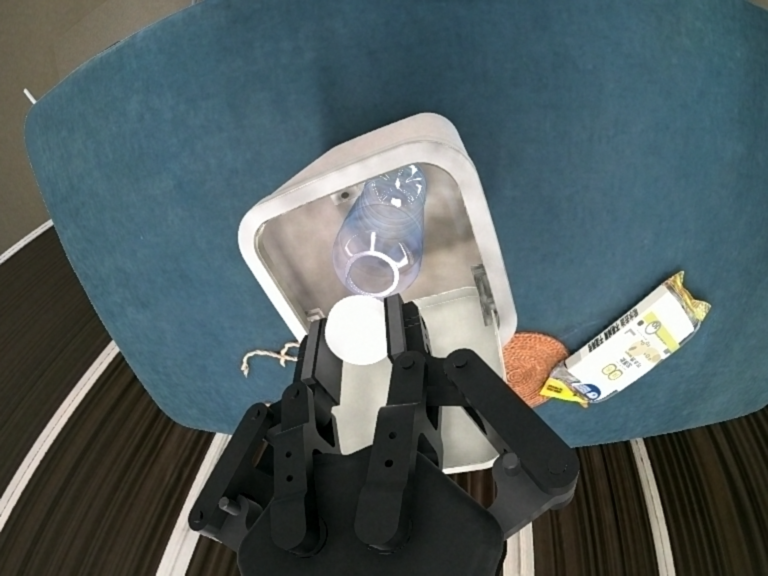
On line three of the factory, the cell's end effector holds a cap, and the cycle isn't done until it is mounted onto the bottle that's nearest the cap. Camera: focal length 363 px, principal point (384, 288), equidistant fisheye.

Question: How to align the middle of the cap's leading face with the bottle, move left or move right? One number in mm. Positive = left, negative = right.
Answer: 2

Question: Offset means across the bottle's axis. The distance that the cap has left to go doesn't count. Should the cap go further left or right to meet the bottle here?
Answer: left

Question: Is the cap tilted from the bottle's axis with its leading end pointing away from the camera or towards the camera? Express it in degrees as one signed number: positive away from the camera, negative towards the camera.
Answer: 9

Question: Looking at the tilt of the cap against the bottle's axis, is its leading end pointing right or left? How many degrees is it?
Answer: 3 deg left

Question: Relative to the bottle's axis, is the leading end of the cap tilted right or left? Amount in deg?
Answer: 3 deg left

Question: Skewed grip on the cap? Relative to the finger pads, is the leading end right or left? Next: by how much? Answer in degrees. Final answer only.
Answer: 0 deg
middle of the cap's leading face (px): (361, 324)
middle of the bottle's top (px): (371, 275)
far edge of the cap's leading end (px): (354, 351)
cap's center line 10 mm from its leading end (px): (359, 337)
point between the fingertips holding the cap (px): (362, 330)
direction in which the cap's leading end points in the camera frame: [0.05, -0.45, 0.89]
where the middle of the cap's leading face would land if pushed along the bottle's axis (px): (374, 276)
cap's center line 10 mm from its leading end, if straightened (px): (357, 339)
